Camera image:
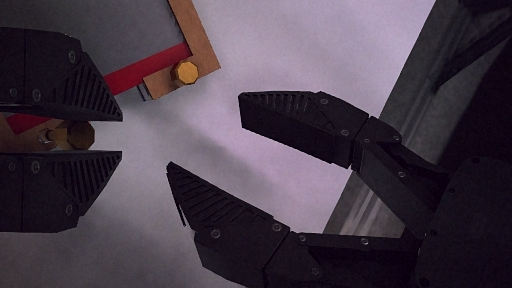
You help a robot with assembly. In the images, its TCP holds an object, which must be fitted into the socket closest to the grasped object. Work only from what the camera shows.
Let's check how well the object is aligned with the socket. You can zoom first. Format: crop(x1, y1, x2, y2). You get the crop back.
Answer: crop(10, 90, 110, 190)
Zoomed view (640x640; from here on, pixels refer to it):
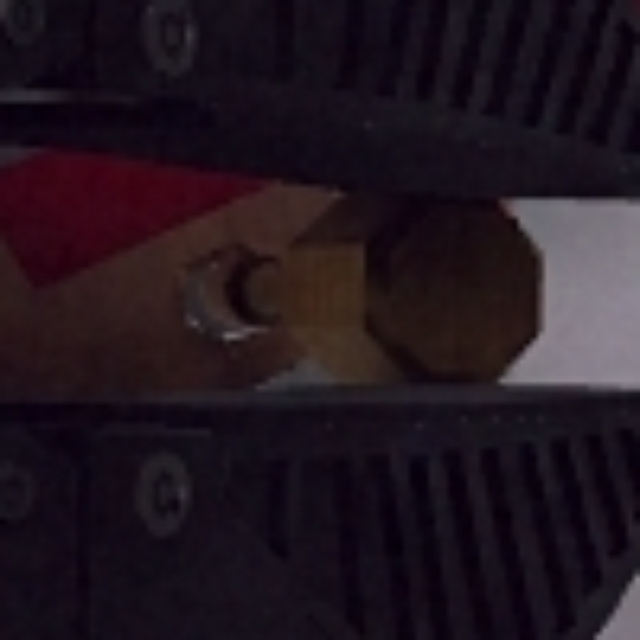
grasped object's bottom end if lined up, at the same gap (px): (238, 303)
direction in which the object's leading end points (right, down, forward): [-0.82, -0.01, 0.57]
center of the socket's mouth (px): (233, 300)
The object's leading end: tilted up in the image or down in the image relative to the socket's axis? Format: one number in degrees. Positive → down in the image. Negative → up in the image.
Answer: +1
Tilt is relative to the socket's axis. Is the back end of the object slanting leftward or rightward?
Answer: It slants rightward.
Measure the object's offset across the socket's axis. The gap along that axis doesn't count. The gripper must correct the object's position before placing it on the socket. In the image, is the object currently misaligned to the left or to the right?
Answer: To the left
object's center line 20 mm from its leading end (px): (344, 290)
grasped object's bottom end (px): (212, 290)
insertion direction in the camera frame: [-0.49, -0.05, 0.87]
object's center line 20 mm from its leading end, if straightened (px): (224, 298)
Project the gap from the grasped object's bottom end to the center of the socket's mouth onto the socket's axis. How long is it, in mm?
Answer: Can't tell exactly when looking along the axis: roughly 0 to 13 mm. A look from the side would settle it.
